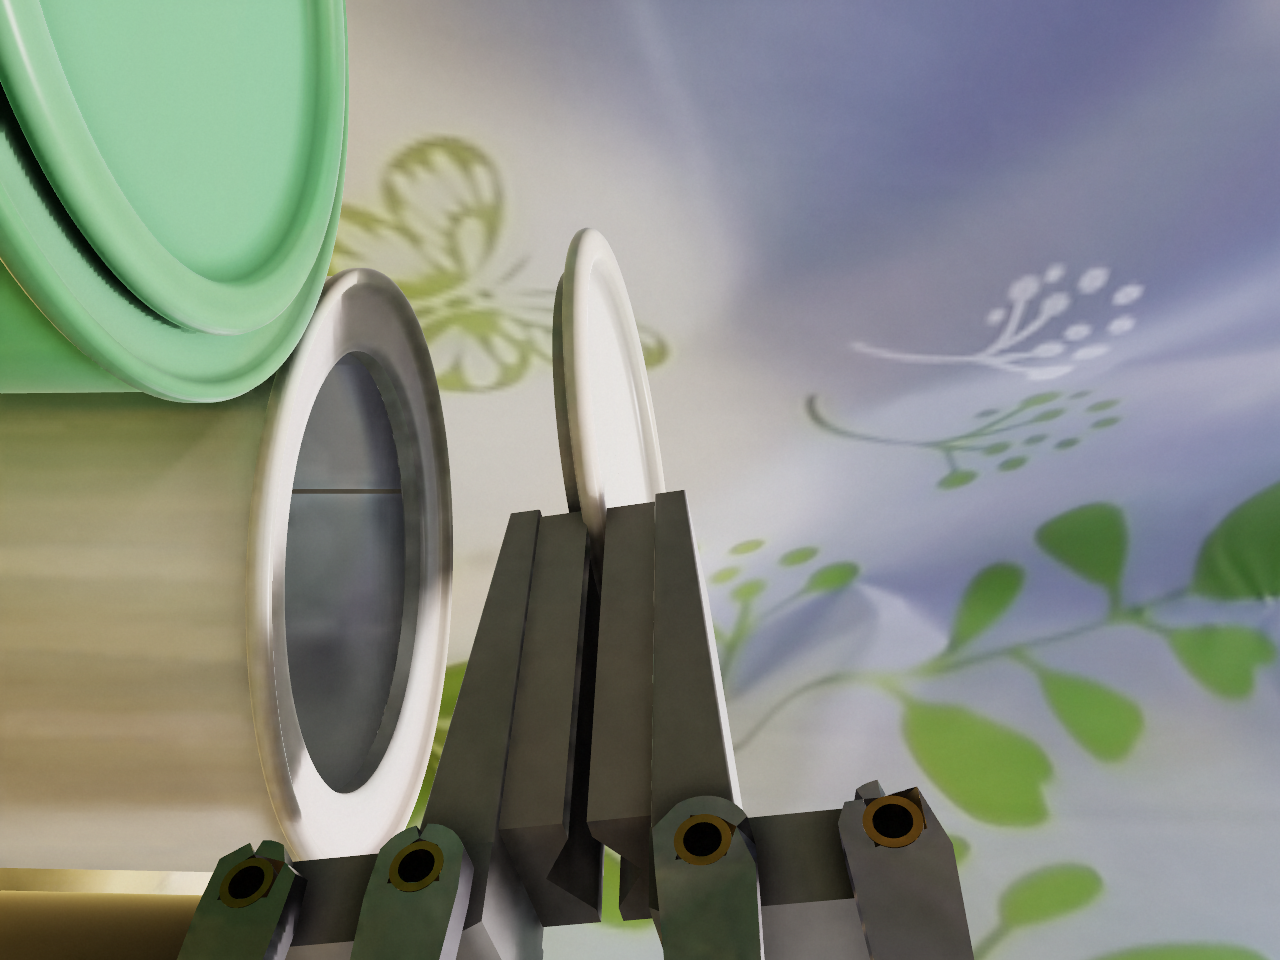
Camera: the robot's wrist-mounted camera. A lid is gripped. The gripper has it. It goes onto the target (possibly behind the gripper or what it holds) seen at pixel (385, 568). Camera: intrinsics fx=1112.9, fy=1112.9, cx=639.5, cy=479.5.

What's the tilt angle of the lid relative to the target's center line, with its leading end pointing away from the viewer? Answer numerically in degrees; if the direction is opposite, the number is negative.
4.4
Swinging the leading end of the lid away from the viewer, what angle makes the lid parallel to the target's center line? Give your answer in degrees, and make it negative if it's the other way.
-4.4
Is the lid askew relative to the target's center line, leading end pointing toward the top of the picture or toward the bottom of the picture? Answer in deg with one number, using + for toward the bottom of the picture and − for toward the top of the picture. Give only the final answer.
7.8
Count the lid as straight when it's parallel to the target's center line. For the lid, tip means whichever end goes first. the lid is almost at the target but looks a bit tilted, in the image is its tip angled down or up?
its tip is angled down.
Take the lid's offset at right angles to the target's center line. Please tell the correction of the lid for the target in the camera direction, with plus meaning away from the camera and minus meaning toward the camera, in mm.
-17.5 mm
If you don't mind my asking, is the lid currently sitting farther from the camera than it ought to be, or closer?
farther
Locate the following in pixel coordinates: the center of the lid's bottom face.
(601, 466)
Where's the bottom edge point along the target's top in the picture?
(381, 870)
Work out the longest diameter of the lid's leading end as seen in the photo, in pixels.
396 px
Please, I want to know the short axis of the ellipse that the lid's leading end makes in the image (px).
68 px
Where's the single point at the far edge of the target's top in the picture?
(454, 557)
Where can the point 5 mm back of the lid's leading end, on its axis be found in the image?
(627, 462)
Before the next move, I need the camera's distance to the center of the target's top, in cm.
20.0 cm
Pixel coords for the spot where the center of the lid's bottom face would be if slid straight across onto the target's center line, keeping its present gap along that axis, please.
(591, 570)
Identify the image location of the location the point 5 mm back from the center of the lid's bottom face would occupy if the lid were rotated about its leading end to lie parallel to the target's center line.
(628, 466)
